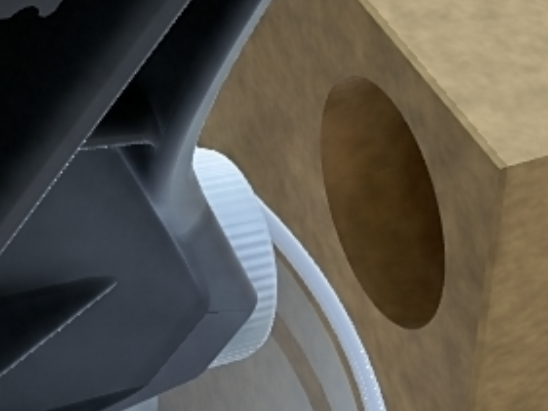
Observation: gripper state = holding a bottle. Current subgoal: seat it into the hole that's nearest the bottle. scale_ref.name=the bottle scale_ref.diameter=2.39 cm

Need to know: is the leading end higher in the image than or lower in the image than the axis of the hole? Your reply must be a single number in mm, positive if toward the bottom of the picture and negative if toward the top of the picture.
+0.5

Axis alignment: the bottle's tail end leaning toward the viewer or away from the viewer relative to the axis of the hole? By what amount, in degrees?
toward, 6.8 deg

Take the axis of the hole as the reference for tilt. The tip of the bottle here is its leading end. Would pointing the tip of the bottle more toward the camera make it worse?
No

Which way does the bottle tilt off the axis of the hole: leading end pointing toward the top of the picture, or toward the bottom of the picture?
down

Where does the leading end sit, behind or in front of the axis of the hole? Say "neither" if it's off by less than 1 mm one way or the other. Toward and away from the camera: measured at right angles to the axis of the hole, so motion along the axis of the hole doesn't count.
behind

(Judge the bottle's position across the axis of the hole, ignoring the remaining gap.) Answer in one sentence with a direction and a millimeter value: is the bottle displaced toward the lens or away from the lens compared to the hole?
It is displaced 1.7 mm away from the lens.

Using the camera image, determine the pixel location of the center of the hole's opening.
[380, 203]

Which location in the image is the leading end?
[225, 251]

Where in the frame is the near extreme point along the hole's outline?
[434, 187]

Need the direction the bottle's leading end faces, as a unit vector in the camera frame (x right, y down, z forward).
[0.83, -0.20, 0.51]

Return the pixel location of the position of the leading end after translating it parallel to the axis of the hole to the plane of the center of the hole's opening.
[375, 209]
